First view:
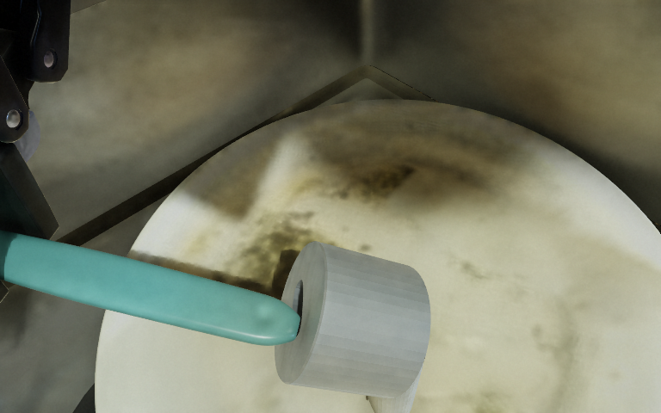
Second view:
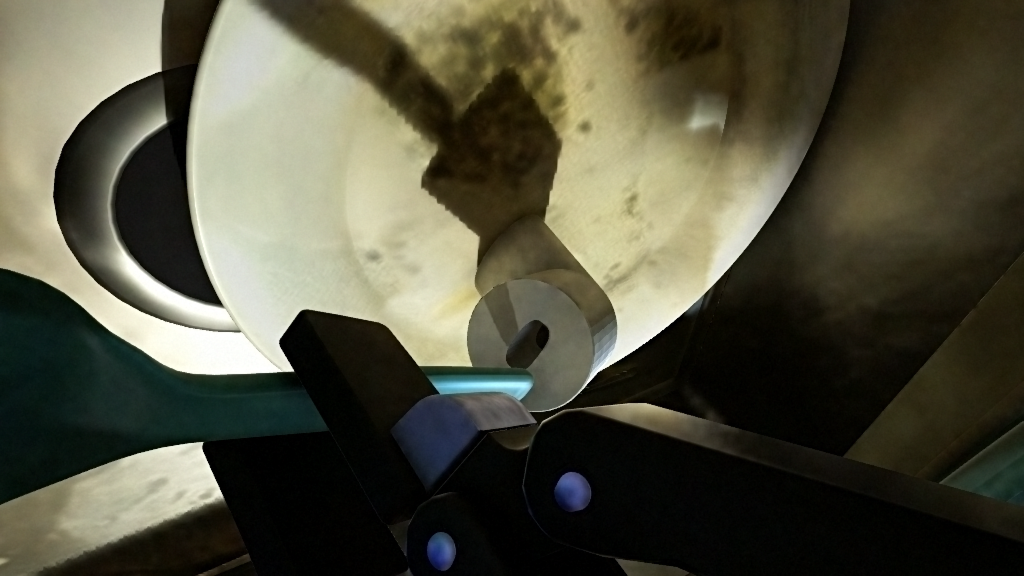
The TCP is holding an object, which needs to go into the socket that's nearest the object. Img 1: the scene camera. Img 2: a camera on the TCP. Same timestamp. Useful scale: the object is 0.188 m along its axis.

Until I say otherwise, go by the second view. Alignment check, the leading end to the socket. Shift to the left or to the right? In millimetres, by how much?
left, 0.4 mm
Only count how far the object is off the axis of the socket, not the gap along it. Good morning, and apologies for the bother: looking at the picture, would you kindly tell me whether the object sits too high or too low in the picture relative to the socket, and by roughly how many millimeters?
Too low, by 13.7 mm
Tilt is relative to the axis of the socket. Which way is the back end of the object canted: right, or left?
It's canted left.
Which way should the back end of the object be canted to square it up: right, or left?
It should be canted right.
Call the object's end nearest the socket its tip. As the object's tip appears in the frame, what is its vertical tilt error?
Tip tilted down
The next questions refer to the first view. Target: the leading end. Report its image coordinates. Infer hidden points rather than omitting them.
(298, 328)
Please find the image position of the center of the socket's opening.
(297, 308)
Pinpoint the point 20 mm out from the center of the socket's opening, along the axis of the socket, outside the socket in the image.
(237, 296)
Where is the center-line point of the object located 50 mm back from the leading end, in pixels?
(131, 286)
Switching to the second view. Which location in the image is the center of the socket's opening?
(527, 345)
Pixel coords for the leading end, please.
(525, 387)
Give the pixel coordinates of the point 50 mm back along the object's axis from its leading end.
(441, 392)
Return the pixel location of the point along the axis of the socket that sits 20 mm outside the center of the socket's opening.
(502, 360)
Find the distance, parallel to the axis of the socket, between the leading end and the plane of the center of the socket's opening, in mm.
2.3 mm
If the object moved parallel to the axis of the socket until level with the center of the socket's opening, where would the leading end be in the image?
(527, 385)
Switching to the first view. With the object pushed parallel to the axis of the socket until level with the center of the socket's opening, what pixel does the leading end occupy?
(305, 329)
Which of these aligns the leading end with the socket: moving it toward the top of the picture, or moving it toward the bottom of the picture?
up
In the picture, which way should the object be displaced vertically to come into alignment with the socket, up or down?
Up
